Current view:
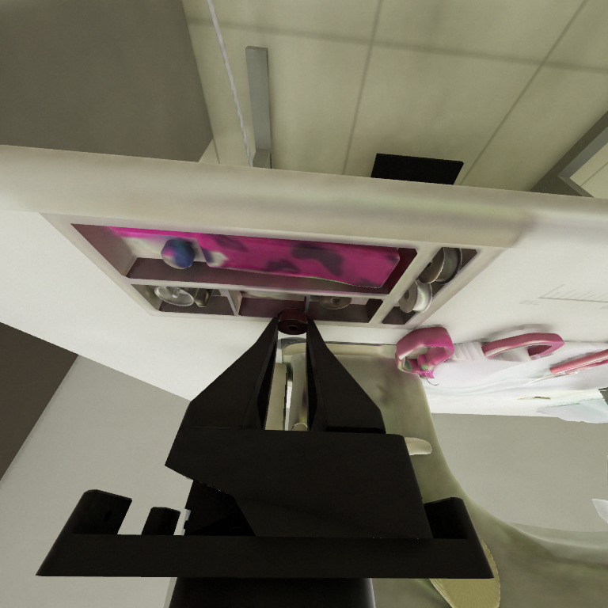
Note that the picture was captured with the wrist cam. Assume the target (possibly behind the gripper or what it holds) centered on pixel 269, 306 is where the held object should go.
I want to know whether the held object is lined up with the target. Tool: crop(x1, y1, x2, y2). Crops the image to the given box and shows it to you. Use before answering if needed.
crop(200, 230, 410, 440)
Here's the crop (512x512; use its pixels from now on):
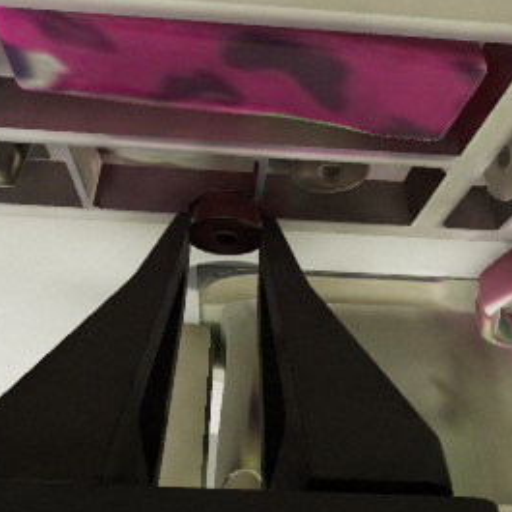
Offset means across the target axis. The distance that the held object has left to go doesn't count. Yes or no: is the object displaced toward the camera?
No
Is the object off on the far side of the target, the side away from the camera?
Yes
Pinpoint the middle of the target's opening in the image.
[169, 184]
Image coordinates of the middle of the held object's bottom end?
[227, 210]
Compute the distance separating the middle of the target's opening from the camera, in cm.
13.1 cm
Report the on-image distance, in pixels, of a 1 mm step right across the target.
4.0
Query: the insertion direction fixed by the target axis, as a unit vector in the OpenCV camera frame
[0.02, -0.84, 0.54]
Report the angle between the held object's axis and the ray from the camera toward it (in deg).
59.5°
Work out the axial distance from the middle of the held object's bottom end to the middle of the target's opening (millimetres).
0.8 mm
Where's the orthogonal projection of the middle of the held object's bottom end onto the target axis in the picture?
[168, 187]
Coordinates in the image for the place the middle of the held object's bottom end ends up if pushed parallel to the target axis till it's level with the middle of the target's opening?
[227, 207]
